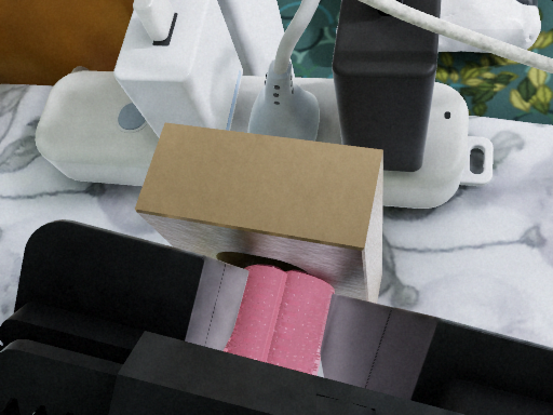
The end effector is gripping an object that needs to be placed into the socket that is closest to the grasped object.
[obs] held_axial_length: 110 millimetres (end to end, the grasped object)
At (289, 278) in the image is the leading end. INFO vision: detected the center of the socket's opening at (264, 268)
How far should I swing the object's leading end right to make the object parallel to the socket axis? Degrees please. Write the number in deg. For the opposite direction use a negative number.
-1
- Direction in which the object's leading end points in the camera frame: [0.24, -0.90, 0.36]
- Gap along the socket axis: 0.5 mm
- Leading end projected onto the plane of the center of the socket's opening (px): (290, 276)
